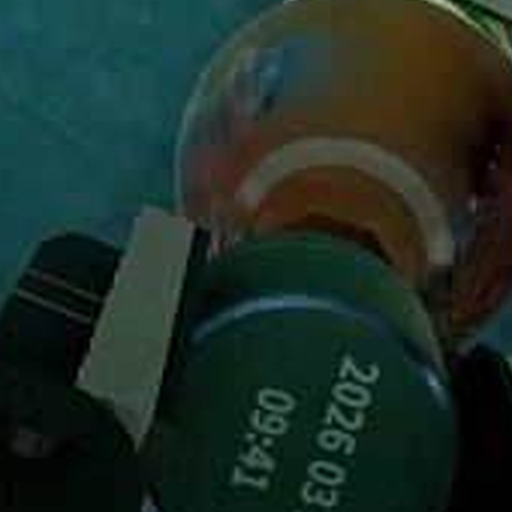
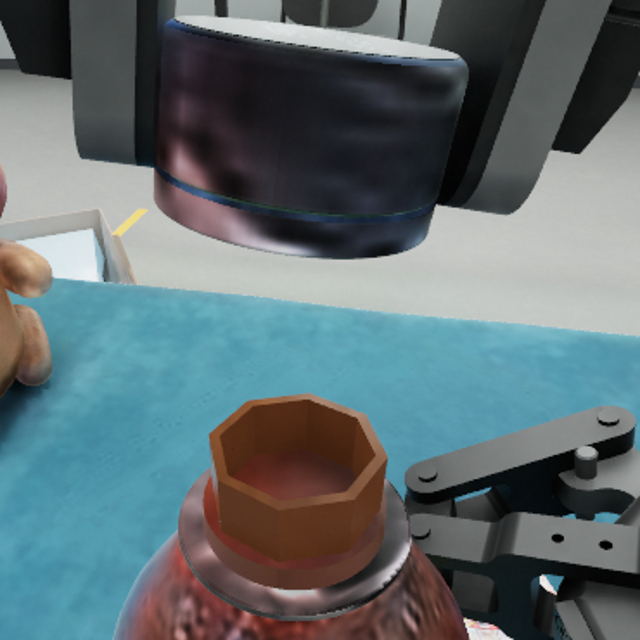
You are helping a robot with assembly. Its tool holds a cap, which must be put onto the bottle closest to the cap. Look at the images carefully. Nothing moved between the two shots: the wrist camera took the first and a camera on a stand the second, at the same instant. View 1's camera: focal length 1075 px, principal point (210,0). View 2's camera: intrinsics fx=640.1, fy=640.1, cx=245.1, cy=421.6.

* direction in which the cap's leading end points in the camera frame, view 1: [0.07, -0.11, 0.99]
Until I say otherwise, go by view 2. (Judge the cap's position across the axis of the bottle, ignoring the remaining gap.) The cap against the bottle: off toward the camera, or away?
away
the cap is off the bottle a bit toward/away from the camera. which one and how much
away, 3.1 mm
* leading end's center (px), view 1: (294,368)
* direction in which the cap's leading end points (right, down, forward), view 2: [-0.11, 0.81, 0.57]
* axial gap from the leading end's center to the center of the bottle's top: 29.6 mm
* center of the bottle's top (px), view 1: (323,289)
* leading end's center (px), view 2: (290,208)
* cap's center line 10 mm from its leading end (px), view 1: (295,417)
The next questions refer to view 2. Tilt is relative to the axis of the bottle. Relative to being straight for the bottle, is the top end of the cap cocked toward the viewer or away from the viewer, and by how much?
Away from the viewer, 4°
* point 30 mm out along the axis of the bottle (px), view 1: (291,402)
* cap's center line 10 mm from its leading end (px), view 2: (306,103)
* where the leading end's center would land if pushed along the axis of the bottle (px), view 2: (284,428)
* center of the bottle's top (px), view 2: (295,444)
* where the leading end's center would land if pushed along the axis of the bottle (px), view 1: (325,263)
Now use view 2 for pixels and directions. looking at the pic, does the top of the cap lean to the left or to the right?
right
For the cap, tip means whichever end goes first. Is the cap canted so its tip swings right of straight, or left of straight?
Left
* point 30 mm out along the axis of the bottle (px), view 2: (304,216)
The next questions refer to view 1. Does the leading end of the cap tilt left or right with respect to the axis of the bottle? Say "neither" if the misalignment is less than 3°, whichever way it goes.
left
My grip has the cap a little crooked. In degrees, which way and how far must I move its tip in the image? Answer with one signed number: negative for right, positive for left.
-8°
